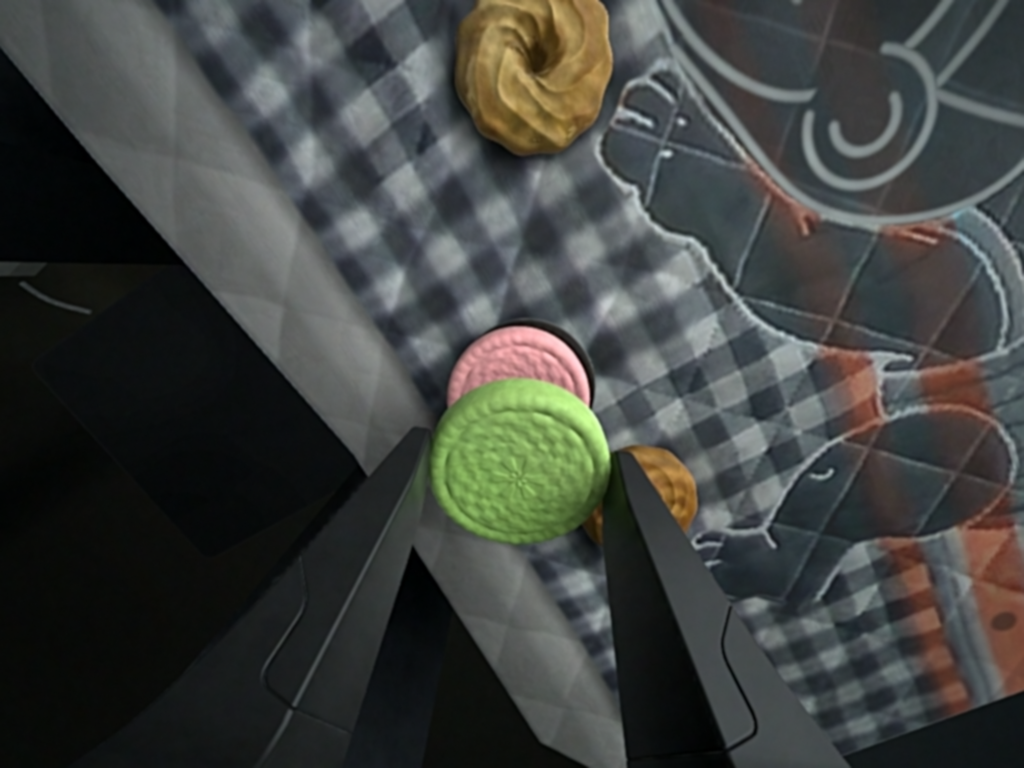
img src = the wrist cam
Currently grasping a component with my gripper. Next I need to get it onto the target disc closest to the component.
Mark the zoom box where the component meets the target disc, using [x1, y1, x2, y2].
[360, 270, 650, 560]
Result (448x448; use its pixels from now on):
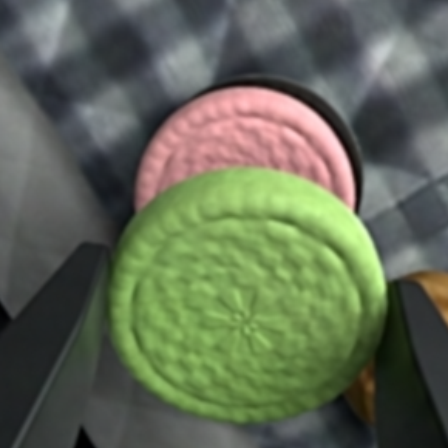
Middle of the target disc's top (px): [243, 207]
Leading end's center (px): [245, 283]
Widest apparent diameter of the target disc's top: 217 px
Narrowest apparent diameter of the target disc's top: 205 px
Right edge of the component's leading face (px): [375, 285]
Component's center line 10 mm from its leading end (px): [244, 322]
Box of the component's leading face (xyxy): [115, 163, 375, 384]
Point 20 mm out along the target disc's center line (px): [242, 251]
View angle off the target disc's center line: 19 degrees
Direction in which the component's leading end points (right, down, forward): [0.02, -0.40, 0.91]
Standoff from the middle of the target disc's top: 13 mm
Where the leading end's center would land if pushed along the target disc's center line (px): [245, 250]
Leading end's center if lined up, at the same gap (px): [243, 234]
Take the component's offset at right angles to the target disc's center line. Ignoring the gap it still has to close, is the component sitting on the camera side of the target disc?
No
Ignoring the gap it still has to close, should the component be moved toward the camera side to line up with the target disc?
Yes
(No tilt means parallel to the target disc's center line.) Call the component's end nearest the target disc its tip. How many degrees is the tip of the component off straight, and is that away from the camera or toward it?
8°, toward the camera
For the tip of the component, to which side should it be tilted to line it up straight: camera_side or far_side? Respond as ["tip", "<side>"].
["tip", "far_side"]
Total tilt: 8 degrees
